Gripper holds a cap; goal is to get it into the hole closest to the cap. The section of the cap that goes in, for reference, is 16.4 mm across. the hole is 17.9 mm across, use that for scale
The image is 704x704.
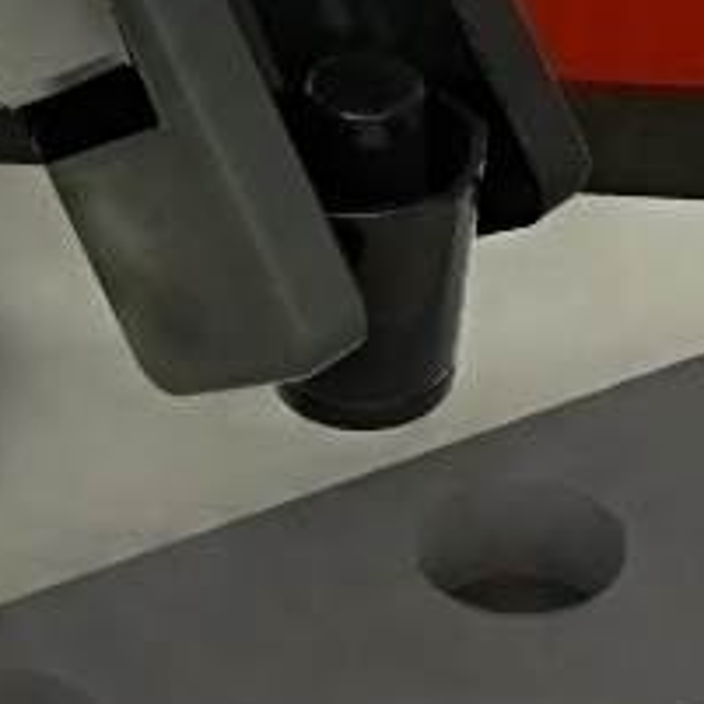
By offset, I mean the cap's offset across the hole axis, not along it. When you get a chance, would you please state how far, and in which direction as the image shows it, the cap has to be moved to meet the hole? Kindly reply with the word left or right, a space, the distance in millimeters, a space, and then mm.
right 12.8 mm
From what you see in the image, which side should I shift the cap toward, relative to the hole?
The right
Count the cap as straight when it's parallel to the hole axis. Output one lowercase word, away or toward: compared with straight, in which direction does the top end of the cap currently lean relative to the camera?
toward
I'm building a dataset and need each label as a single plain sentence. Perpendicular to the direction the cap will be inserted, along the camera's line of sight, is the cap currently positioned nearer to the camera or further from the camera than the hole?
It is positioned nearer to the camera.
